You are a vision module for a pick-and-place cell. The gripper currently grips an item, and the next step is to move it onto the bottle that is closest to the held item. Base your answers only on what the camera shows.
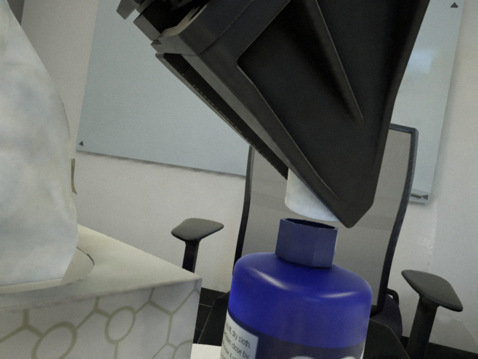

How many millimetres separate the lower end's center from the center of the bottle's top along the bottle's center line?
7.1 mm
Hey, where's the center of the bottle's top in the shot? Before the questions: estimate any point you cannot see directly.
[309, 223]
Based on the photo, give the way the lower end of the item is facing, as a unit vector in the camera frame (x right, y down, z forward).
[-0.05, 0.95, 0.31]
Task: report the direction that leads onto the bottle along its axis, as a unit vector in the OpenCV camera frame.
[-0.16, 0.99, 0.02]
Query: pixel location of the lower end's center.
[322, 205]
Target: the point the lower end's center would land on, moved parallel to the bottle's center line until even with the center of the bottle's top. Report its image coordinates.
[319, 224]
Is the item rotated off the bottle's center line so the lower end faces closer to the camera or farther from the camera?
farther
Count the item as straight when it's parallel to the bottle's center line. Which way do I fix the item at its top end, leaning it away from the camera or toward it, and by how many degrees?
Away from the camera, 18°
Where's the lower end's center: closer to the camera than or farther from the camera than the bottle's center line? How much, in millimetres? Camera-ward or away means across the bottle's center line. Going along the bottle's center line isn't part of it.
Can't tell exactly from this view: somewhere between 1.0 mm closer and 14.0 mm farther. A closer look or another angle would help.
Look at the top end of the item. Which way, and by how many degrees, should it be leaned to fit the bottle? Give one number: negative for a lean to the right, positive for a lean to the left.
-2°
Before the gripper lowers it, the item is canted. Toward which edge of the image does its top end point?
Left
